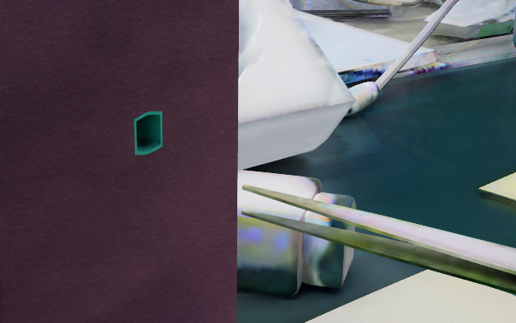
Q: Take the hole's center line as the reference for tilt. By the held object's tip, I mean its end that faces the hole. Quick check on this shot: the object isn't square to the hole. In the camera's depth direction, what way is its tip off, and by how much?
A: Toward the camera, 14°
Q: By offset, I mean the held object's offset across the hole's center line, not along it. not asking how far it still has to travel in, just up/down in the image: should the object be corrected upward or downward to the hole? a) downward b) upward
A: b
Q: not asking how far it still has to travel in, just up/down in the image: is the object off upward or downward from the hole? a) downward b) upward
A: a
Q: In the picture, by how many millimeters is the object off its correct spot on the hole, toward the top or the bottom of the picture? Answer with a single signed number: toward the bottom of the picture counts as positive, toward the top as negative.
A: +5.7 mm
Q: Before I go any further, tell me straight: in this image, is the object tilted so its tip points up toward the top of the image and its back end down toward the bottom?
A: No
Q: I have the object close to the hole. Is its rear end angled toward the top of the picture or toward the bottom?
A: Top
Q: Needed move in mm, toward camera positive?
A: 6.1 mm
